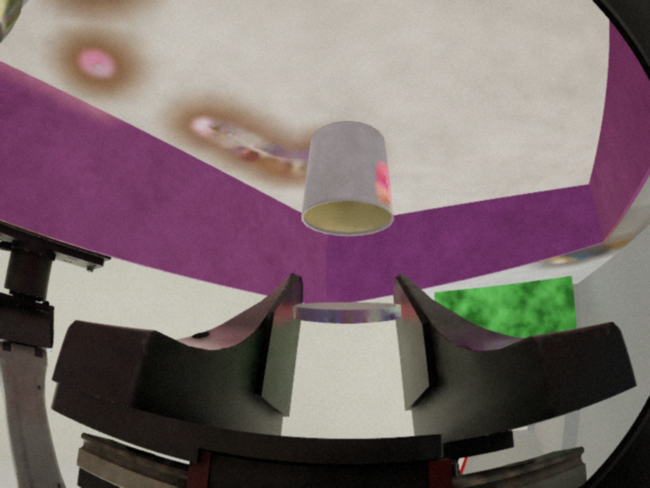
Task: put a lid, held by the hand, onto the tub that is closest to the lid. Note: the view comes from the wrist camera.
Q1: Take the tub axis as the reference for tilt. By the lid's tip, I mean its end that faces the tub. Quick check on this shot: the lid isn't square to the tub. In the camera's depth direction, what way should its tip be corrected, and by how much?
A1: Away from the camera, 10.5°

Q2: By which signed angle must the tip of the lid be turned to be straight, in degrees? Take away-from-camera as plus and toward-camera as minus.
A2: +10.5°
